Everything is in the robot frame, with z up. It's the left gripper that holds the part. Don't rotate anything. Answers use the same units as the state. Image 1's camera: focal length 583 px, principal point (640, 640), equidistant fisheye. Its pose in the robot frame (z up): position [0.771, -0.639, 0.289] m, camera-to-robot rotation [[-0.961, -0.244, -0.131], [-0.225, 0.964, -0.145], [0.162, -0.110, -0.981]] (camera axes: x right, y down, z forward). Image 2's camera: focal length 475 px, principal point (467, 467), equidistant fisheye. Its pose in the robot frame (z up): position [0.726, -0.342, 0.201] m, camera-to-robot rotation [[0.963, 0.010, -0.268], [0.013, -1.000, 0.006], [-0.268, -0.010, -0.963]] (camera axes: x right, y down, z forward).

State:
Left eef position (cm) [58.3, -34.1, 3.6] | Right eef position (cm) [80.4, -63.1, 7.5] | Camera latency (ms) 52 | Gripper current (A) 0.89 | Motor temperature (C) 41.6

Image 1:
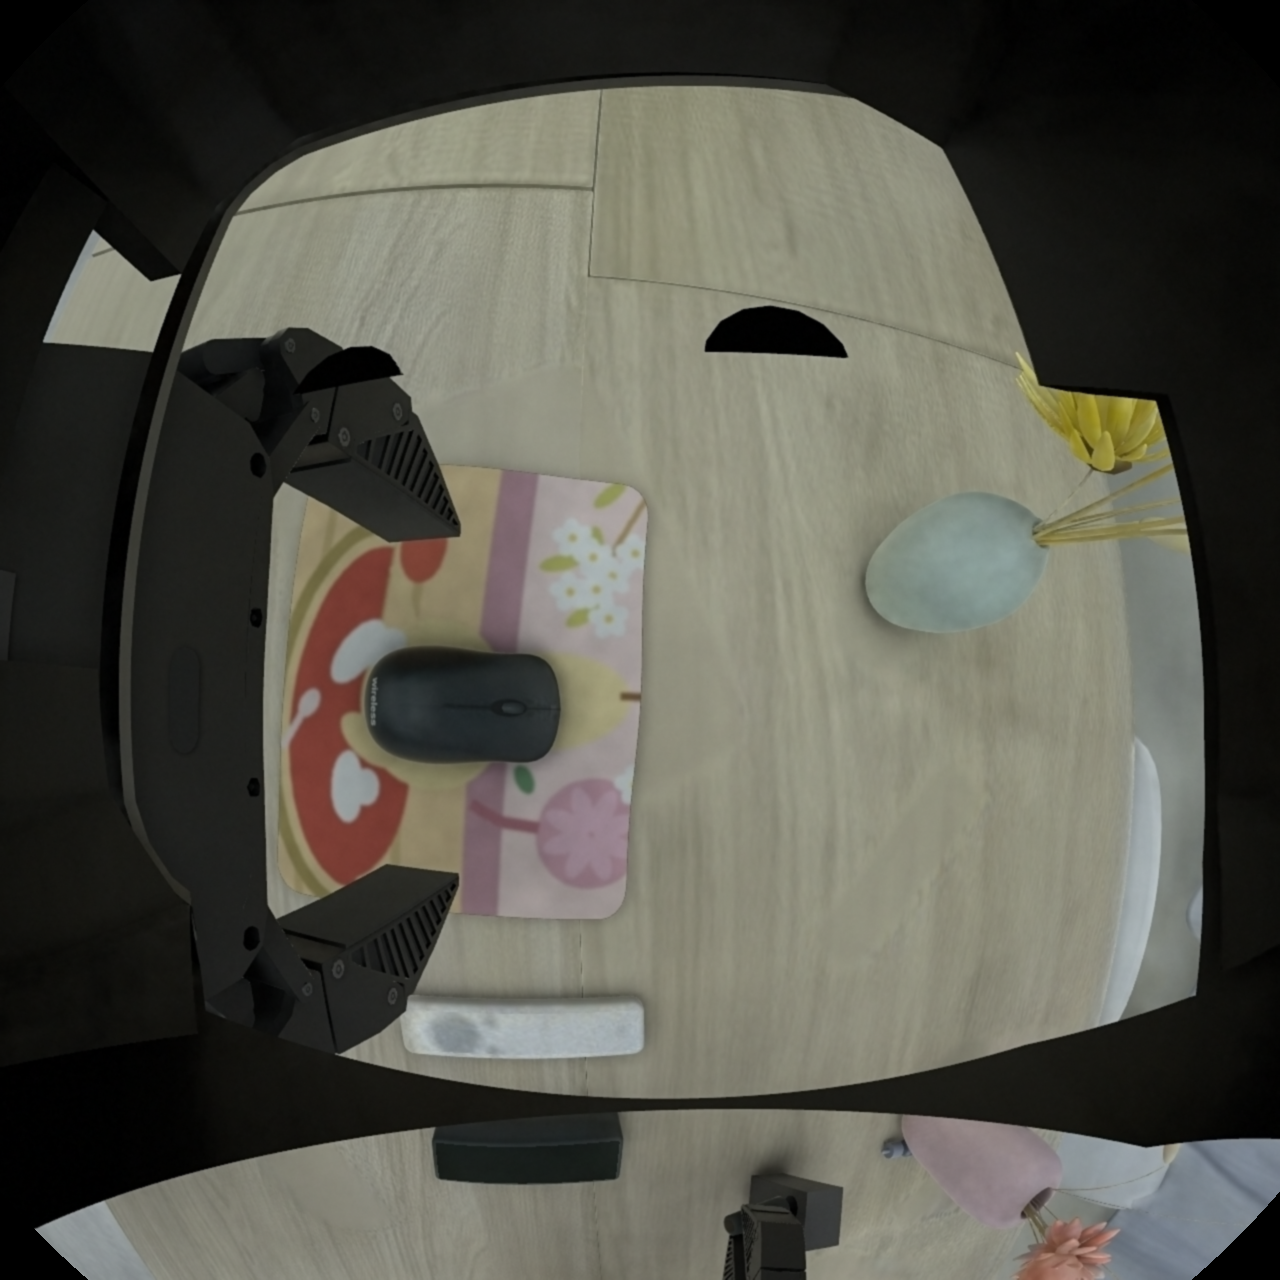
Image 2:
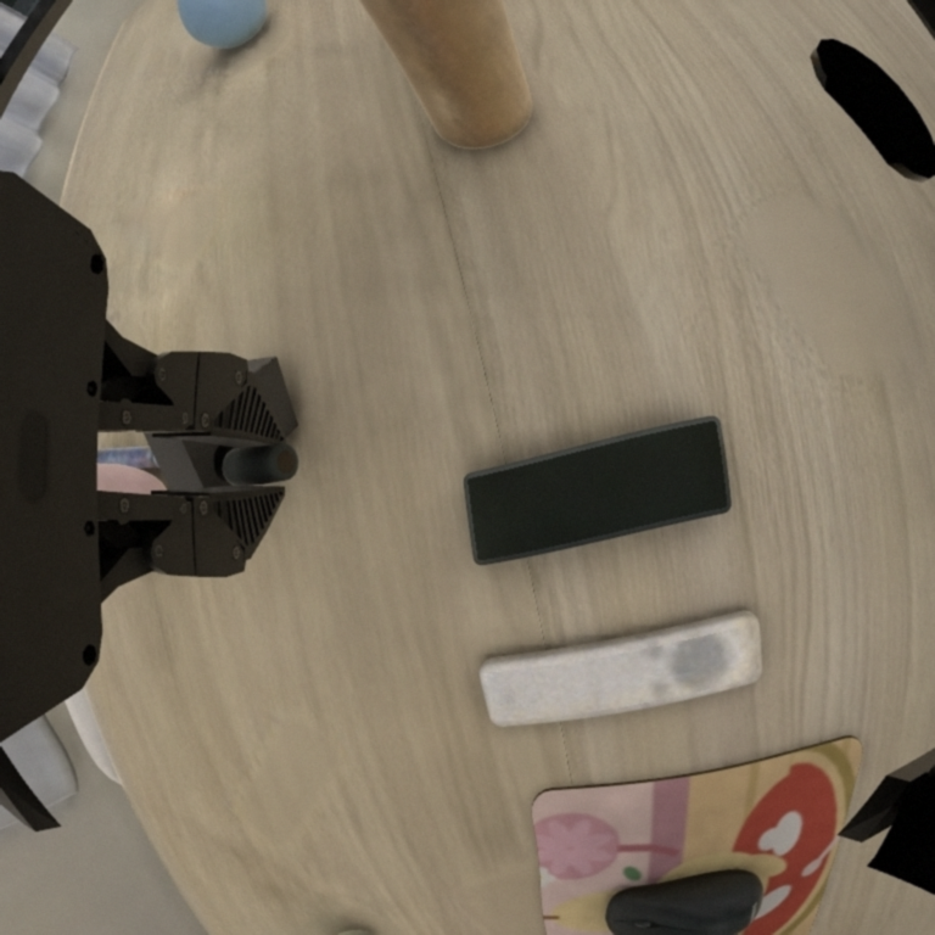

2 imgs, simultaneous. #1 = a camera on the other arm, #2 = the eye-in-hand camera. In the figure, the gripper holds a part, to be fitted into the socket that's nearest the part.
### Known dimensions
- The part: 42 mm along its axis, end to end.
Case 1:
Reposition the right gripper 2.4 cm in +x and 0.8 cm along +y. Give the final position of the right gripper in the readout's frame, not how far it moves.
[82.8, -62.3, 7.5]
